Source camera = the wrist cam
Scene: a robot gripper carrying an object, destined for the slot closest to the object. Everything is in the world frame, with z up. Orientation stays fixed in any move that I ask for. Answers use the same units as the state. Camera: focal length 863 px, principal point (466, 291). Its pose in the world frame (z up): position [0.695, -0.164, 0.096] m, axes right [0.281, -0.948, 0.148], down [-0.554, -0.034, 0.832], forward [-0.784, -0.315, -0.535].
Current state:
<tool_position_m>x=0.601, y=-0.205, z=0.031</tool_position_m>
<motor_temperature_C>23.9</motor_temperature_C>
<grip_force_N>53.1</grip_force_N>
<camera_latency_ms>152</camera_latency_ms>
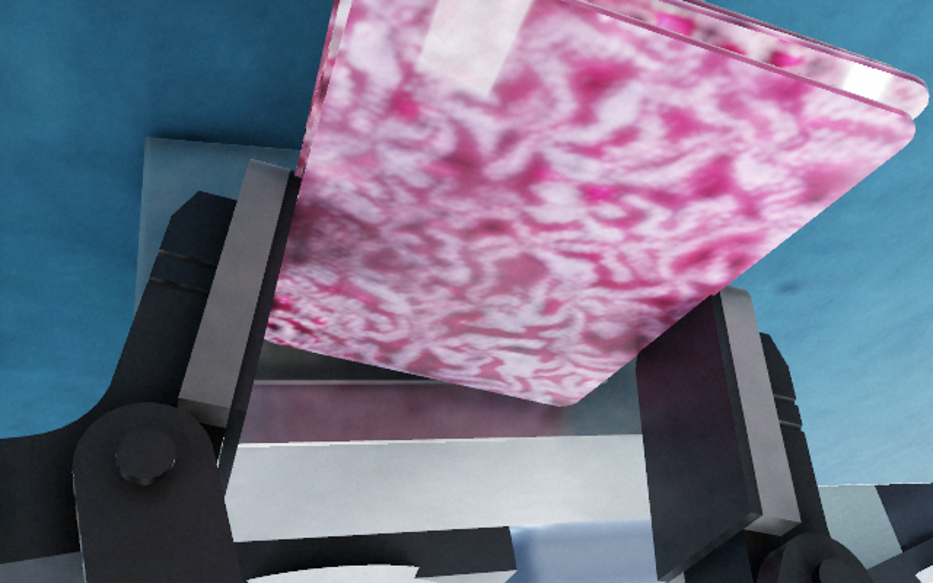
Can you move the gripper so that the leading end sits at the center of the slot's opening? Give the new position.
x=0.599, y=-0.206, z=0.029
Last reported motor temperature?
23.9 C
